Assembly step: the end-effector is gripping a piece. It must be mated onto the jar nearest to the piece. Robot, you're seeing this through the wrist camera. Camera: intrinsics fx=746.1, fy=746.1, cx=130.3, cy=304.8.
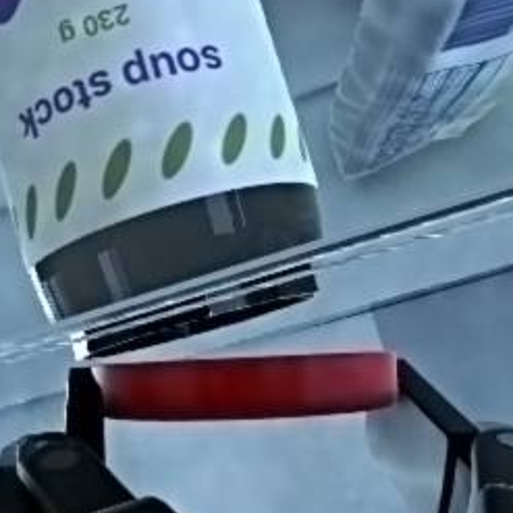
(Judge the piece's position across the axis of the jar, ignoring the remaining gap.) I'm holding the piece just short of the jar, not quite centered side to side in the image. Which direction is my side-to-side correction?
Leftward.
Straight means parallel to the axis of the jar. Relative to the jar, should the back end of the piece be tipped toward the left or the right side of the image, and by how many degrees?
Toward the right side, 12.1 degrees
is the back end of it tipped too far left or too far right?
left
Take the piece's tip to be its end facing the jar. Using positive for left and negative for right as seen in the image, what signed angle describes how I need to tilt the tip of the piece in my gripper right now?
12.1°
